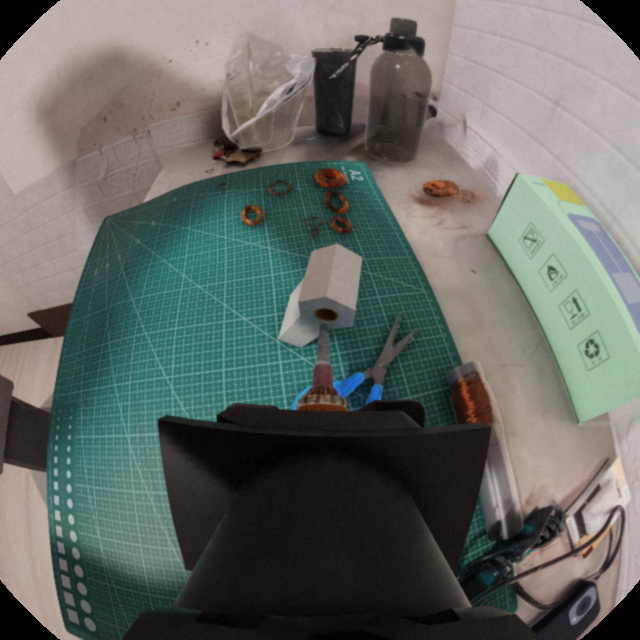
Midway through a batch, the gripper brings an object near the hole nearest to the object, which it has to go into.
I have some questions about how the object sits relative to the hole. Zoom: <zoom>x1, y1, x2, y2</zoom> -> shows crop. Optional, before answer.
<zoom>260, 290, 360, 390</zoom>
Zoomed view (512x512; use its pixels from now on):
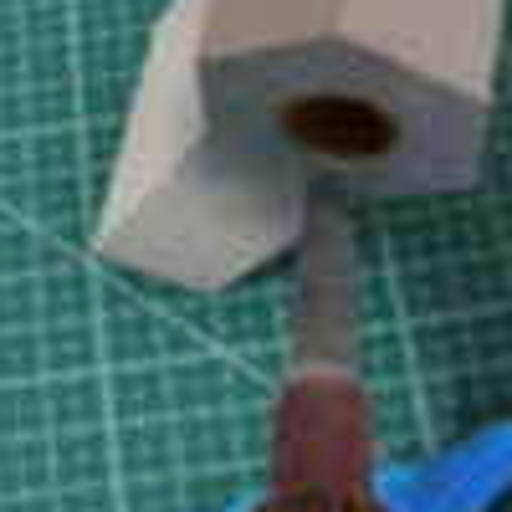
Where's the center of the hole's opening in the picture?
(339,127)
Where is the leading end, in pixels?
(326,179)
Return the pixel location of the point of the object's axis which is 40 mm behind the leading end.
(322,457)
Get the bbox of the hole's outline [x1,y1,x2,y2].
[288, 98, 391, 154]
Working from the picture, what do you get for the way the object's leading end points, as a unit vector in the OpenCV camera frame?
[0.02, -0.87, 0.50]
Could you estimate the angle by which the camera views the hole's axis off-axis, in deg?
59.0°
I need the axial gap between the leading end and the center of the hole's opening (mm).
5.1 mm
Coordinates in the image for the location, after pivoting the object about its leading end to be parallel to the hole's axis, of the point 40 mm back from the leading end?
(271,452)
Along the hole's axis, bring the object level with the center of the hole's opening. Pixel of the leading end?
(333,147)
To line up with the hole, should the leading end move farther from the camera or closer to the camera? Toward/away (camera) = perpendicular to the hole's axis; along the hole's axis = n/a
Closer
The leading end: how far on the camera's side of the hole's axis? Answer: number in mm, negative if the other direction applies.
-5.8
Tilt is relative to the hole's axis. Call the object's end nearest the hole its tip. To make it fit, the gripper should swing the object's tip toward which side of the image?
Right
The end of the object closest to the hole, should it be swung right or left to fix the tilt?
It should be swung right.
